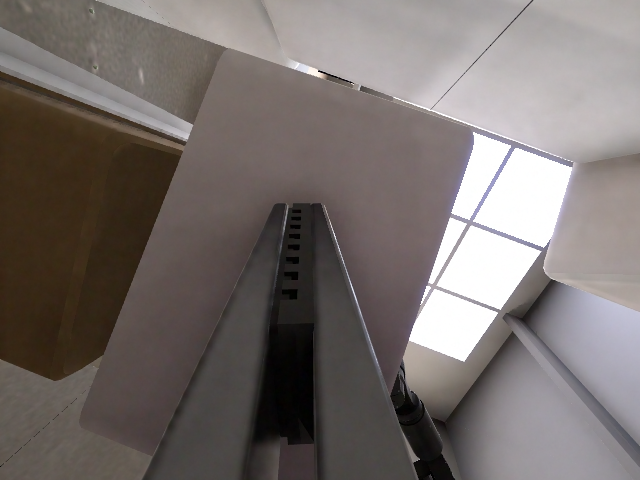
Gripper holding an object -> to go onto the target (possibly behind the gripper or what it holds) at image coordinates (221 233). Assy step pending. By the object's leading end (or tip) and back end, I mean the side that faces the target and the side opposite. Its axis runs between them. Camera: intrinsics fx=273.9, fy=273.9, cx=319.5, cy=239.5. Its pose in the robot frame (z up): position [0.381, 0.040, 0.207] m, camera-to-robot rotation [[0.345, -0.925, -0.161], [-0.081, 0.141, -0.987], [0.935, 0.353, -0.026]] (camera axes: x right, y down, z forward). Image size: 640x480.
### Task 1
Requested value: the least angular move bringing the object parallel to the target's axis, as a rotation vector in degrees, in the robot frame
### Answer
[1, -1, 0]

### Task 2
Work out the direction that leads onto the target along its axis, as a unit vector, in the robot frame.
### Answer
[0.00, 0.00, -1.00]

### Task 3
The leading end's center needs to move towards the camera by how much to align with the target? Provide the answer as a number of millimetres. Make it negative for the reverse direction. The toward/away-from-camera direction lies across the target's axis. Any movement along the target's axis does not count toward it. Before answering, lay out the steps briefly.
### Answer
Leading end at (256, 245), target at (221, 233)
Gap along the axis ≈ 19.5 mm
Pushed straight on, it lands at (229, 235)
Its miss has a component of 8.6 px farther from the camera
Scale that way ≈ 0.54 px/mm
Offset = 8.6 / 0.54 = 15.9 mm
Answer: 15.9

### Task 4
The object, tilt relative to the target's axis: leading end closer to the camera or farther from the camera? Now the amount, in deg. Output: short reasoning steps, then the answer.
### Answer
If it were straight, the object would be seen about 77° from end-on
It's seen about 76° from end-on
Its back end leans 77 - 76 = 1° closer to the camera, so its leading end points farther from the camera
Answer: Farther, 1°

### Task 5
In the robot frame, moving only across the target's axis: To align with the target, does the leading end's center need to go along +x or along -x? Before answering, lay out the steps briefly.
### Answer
Move down in the image ≈ 0.6 mm, along [-0.97, 0.26, 0.00]
Move farther from the camera ≈ -15.8 mm, along [-0.26, -0.97, 0.00]
x: 0.6 × -0.97 + -15.8 × -0.26 = 3.5 mm
Answer: +x

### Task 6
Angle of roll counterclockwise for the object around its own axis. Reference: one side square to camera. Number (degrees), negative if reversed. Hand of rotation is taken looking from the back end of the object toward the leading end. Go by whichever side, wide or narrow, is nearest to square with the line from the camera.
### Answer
3

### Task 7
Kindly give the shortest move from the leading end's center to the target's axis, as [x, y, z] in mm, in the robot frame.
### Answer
[3.5, 15.4, 0.0]

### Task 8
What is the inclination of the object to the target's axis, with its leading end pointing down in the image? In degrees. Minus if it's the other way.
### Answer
1

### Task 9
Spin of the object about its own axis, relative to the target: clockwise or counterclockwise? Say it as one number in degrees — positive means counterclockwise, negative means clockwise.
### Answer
-12

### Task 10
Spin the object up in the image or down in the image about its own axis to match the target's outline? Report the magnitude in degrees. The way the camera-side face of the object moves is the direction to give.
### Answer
Down, 12°
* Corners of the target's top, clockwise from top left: (112, 131), (277, 181), (250, 261), (54, 389)
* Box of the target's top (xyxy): [54, 131, 277, 389]
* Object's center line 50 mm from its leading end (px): (325, 270)
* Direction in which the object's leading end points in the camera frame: [-0.94, -0.34, 0.04]
